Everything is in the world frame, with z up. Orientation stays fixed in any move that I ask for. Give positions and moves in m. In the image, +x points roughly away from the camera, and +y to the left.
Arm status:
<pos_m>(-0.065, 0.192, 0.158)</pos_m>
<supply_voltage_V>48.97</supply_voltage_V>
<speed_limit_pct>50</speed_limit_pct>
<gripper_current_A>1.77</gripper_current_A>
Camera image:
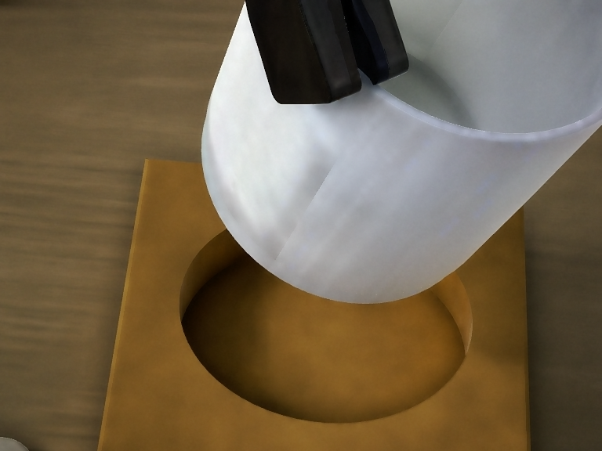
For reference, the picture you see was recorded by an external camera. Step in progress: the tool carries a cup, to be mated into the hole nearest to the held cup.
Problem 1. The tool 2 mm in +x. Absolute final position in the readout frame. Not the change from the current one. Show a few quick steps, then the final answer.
Now at (-0.065, 0.192, 0.158)
Move by (0.002, 0.000, 0.000)
x: -0.065 + 0.002 = -0.063
y: 0.192 + 0.000 = 0.192
z: 0.158 + 0.000 = 0.158
=> (-0.063, 0.192, 0.158)
